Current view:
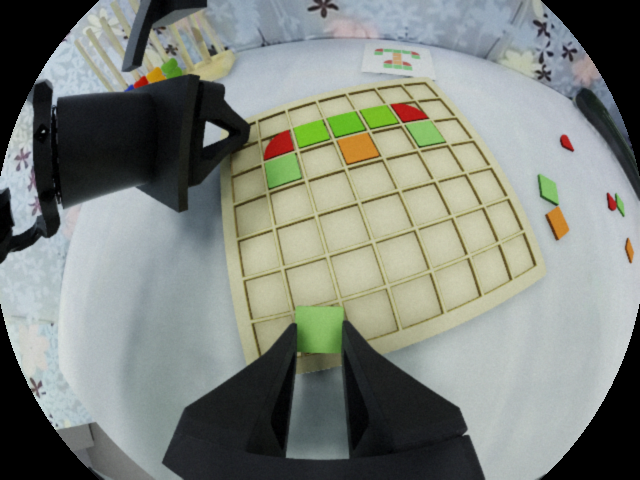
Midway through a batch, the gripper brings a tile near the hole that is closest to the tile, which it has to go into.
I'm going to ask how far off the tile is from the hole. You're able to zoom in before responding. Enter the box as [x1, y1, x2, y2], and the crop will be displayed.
[270, 270, 380, 380]
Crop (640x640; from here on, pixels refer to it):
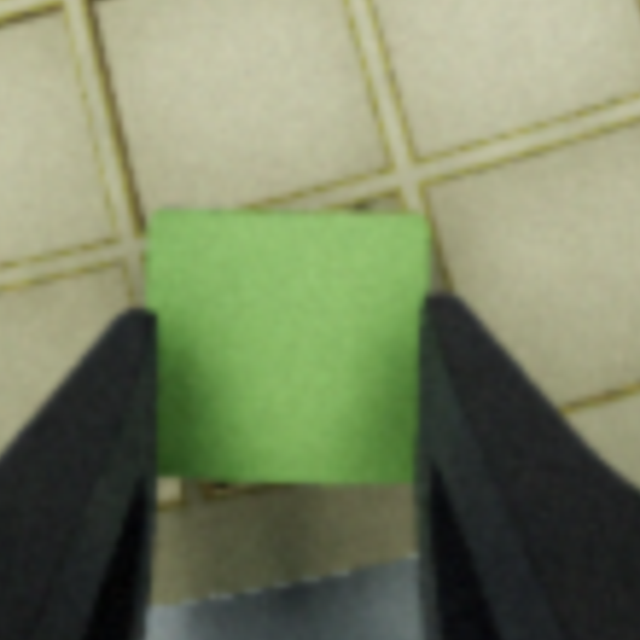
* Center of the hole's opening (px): (301, 349)
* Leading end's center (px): (288, 343)
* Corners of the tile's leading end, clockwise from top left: (154, 206), (428, 211), (423, 475), (151, 467)
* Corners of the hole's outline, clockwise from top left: (145, 257), (396, 192), (464, 438), (207, 497)
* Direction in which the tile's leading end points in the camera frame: [0.06, 0.23, 0.97]
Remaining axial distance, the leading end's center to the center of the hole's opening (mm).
Hard to tell from nearly end-on: roughly 0 to 14 mm. A side view would help.
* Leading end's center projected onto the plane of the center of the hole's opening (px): (306, 332)
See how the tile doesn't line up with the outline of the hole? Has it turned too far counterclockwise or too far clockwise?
clockwise
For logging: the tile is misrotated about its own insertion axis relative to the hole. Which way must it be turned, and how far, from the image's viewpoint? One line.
counterclockwise 16 degrees
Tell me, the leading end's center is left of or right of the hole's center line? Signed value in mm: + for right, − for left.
0.5
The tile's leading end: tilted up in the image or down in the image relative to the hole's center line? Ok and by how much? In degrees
Can't tell exactly from this view: somewhere between 14° up and 17° down. A closer look or another angle would help.
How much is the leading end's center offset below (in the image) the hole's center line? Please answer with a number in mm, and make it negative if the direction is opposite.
-1.7
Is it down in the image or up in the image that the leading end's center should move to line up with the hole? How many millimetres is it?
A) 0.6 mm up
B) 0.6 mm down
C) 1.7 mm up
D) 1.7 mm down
D
